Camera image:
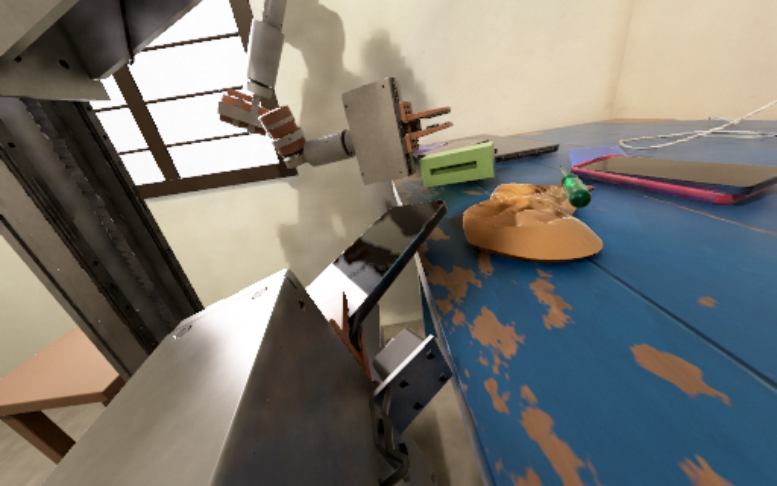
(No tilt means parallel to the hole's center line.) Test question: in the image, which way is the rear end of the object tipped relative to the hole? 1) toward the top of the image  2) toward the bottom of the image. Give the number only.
2
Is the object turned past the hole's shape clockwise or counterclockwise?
counterclockwise
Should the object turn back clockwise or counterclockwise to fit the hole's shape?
clockwise
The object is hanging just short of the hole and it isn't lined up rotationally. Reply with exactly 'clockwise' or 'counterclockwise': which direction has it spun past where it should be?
counterclockwise
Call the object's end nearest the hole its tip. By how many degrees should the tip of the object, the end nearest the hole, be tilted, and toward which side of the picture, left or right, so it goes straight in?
10° to the left
